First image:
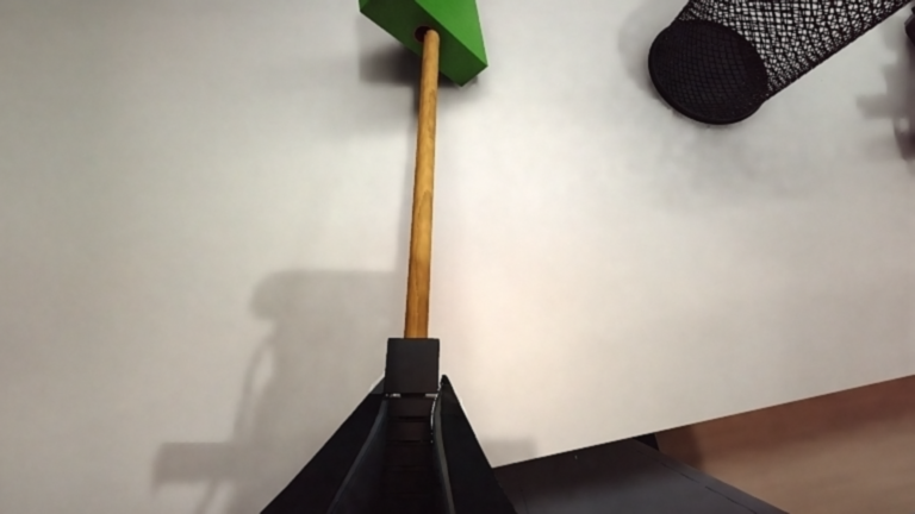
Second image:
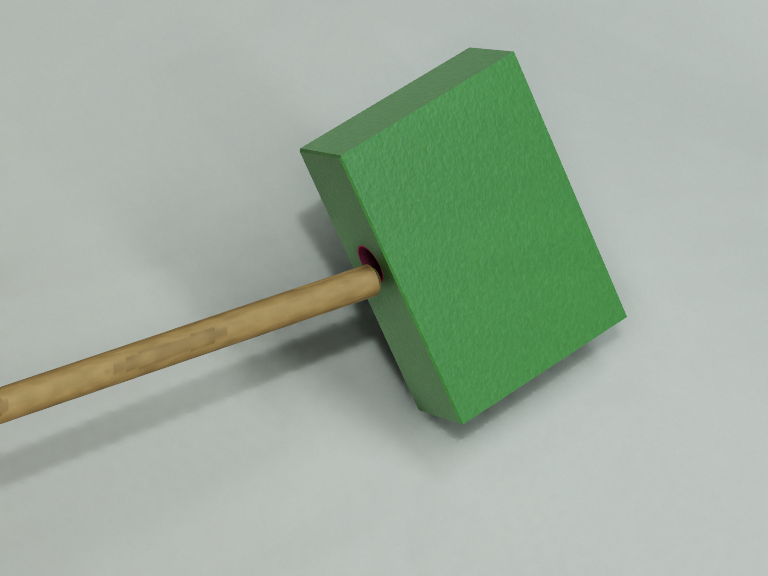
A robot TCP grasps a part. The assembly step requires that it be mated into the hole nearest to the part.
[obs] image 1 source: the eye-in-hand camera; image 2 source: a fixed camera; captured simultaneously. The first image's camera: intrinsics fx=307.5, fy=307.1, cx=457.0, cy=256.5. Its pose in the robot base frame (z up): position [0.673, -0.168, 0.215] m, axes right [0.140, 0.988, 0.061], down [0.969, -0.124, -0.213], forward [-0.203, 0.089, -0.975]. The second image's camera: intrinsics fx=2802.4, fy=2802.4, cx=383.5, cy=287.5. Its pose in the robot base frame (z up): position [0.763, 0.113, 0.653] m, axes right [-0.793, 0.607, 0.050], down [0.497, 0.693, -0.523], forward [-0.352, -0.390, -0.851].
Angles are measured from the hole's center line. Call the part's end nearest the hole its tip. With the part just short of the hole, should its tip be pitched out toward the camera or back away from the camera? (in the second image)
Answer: Out toward the camera
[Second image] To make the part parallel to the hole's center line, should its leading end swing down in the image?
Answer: No
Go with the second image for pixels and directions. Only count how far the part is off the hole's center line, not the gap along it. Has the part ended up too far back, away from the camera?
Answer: No
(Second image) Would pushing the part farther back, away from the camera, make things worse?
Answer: No
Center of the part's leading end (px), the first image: (431, 36)
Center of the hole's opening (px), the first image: (423, 34)
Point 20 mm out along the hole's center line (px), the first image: (428, 66)
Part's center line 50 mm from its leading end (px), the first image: (427, 107)
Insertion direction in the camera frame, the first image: [-0.14, -0.97, 0.20]
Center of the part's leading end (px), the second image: (375, 278)
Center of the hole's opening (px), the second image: (370, 264)
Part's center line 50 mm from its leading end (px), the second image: (190, 341)
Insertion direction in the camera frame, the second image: [0.79, -0.50, 0.35]
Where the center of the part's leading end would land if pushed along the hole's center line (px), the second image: (380, 275)
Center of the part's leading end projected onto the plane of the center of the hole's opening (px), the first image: (431, 34)
